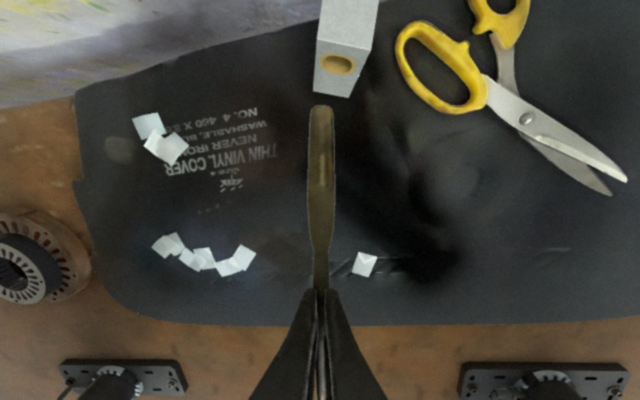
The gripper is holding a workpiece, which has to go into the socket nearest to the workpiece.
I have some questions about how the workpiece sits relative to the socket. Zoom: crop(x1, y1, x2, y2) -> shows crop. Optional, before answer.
crop(160, 0, 440, 280)
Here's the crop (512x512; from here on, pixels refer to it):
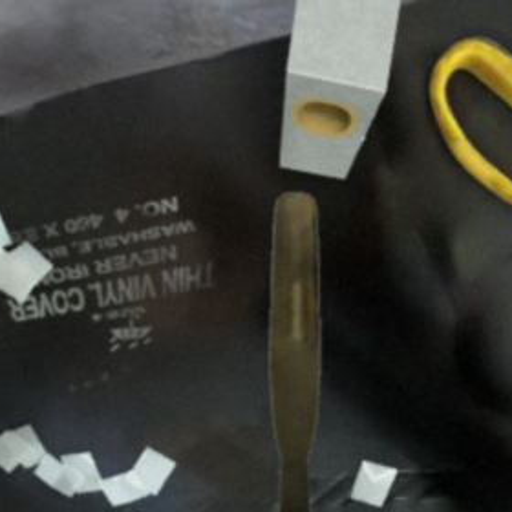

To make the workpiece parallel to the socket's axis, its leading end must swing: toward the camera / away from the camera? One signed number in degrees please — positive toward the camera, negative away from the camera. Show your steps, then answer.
If it were straight, the workpiece would be seen about 68° from end-on
It's seen about 58° from end-on
Its rear end leans 68 - 58 = 10° toward the camera, so its leading end points away from the camera
So: 10

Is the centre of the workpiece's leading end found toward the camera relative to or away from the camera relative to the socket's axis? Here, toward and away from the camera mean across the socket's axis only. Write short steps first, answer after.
Leading end at (295, 199), socket at (324, 118)
Gap along the axis ≈ 30.7 mm
Pushed straight in, it lands at (312, 91)
Its miss has a component of 24.7 px toward the camera
Scale that way ≈ 2.18 px/mm
Offset = 24.7 / 2.18 = 11.3 mm
So: Toward

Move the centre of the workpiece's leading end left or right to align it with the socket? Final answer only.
Right
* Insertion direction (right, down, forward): [0.15, -0.99, -0.03]
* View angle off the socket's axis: 59°
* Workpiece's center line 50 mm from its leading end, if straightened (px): (268, 372)
